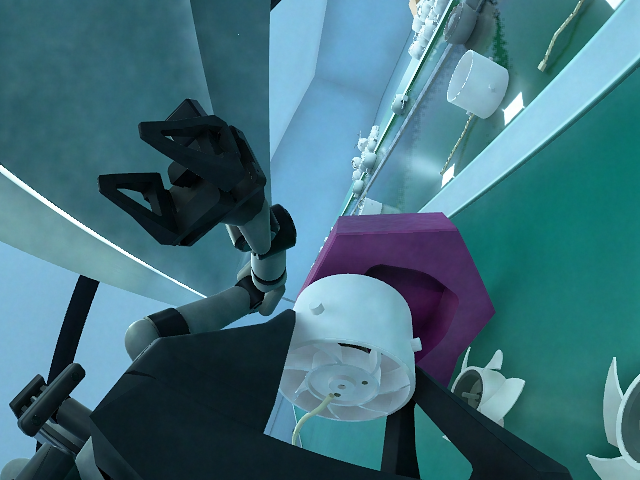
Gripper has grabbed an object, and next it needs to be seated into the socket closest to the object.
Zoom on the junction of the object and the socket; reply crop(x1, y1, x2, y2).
crop(120, 110, 490, 480)
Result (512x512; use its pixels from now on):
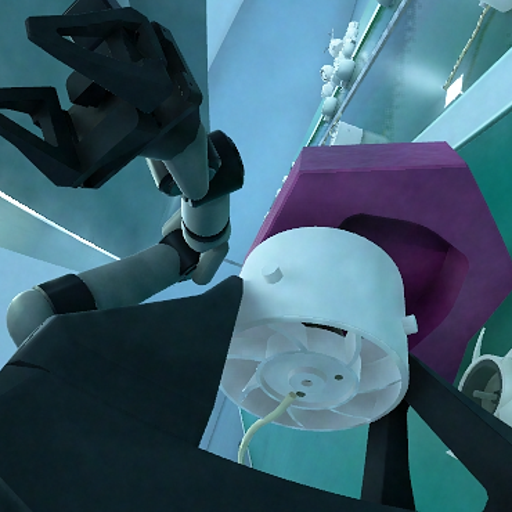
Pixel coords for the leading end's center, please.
(320, 294)
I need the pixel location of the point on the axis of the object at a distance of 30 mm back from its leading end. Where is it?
(308, 373)
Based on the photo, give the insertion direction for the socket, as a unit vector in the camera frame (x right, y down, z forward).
[0.10, -0.35, 0.93]
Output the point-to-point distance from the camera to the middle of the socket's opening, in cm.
14.1 cm
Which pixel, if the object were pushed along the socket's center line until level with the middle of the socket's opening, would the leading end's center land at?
(321, 282)
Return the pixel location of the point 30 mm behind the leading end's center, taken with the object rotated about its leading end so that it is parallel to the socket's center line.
(318, 364)
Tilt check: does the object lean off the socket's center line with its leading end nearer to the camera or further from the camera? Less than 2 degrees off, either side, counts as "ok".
Nearer
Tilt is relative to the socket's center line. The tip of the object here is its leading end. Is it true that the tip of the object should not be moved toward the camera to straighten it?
Yes
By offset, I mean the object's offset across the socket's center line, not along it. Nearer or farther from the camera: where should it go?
farther
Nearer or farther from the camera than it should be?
nearer
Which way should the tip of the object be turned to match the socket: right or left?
Left
